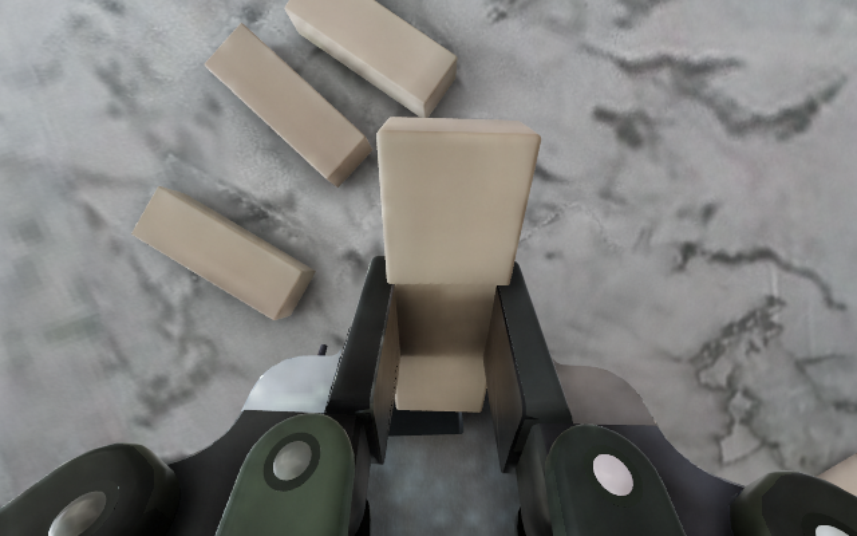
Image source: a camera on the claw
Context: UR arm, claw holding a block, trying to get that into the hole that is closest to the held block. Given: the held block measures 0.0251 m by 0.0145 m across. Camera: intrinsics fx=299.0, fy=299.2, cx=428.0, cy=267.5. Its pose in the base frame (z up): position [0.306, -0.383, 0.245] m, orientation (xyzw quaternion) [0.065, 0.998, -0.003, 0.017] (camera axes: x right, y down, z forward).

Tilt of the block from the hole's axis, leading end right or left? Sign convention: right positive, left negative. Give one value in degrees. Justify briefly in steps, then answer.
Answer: Leading end at (438, 389)
50 mm back along its center line: (448, 252)
If it were straight, that would be at (432, 245)
The difference has a component of 14.3 px right
At about 4.52 px/mm, that's 14.3 / 4.52 = 3.2 mm
Its rear end leans asin(3.2 / 50) = 4° that way, so its leading end points left
Answer: -4

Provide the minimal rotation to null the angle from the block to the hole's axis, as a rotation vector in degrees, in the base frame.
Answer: [4, 2, 3]

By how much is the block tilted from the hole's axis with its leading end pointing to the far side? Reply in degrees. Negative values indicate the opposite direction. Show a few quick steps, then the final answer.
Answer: Leading end at (438, 389)
50 mm back along its center line: (448, 252)
If it were straight, that would be at (432, 245)
The difference has a component of 7.3 px to the near side
At about 2.11 px/mm, that's 7.3 / 2.11 = 3.5 mm
Its rear end leans asin(3.5 / 50) = 4° that way, so its leading end points to the far side
Answer: 4

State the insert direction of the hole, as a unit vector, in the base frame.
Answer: [0.08, 0.85, -0.52]

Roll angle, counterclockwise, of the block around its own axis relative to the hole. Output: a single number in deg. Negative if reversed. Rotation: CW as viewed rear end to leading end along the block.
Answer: -1

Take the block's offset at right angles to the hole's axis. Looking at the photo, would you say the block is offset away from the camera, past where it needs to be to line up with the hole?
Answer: Yes

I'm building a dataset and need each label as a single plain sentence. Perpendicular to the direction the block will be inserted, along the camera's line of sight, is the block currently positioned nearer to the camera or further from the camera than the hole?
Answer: It is positioned further from the camera.
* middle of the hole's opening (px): (418, 410)
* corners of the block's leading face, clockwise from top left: (400, 369), (476, 371), (482, 413), (395, 411)
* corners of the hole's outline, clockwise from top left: (378, 389), (459, 386), (464, 434), (370, 436)
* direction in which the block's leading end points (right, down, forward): [-0.02, 0.82, 0.57]
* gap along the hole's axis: 2.5 mm
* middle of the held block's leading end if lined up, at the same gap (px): (417, 404)
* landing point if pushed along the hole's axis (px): (438, 395)
